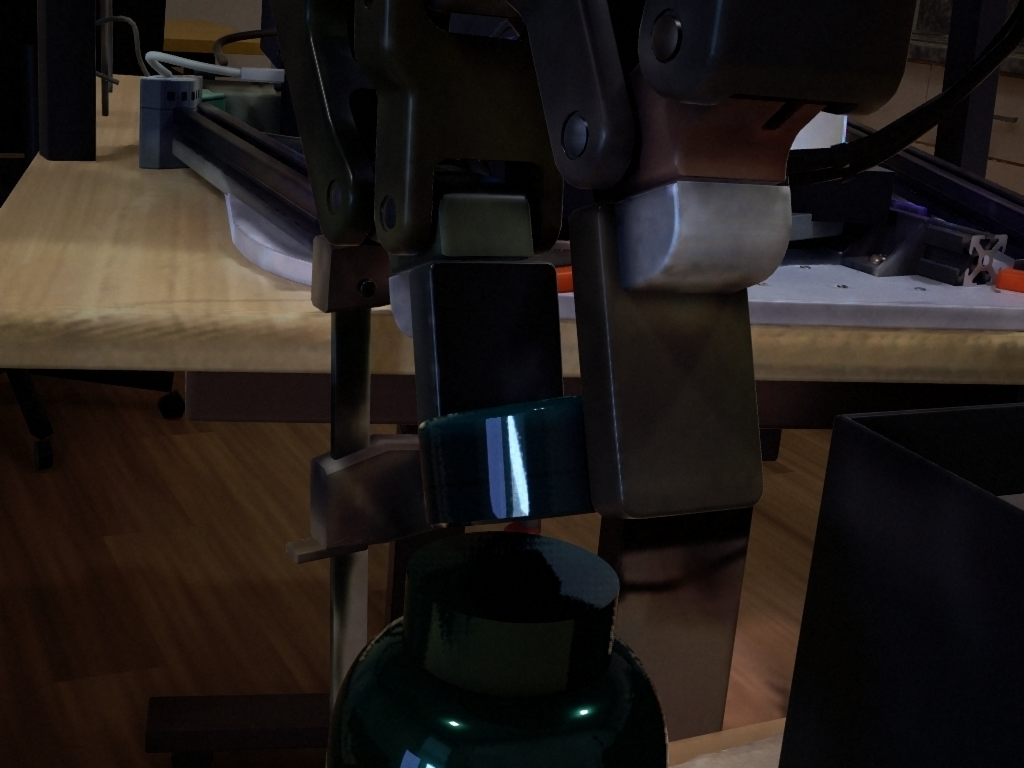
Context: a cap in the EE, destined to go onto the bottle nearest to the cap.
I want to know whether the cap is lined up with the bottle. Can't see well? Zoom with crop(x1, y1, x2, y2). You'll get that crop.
crop(250, 188, 830, 768)
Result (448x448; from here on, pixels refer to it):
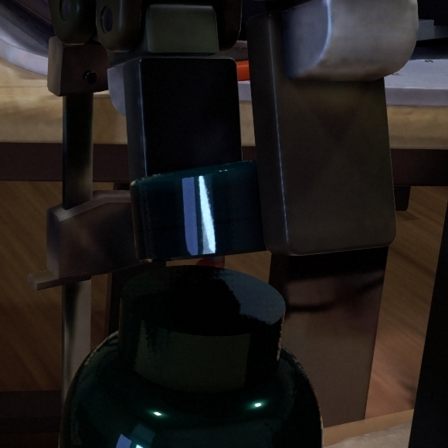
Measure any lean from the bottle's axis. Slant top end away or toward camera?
toward
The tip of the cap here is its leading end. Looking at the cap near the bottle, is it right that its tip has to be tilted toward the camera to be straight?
No
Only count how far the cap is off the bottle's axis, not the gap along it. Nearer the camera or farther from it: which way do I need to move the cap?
Farther from it.
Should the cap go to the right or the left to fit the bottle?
It should go to the left.
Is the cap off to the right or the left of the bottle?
It's off to the right.
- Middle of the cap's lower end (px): (251, 247)
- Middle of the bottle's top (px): (203, 298)
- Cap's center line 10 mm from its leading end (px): (244, 190)
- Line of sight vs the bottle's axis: 65°
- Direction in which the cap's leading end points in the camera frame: [0.12, 0.99, -0.06]
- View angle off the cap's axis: 88°
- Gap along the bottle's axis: 14 mm
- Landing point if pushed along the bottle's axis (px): (244, 321)
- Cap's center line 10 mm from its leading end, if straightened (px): (256, 193)
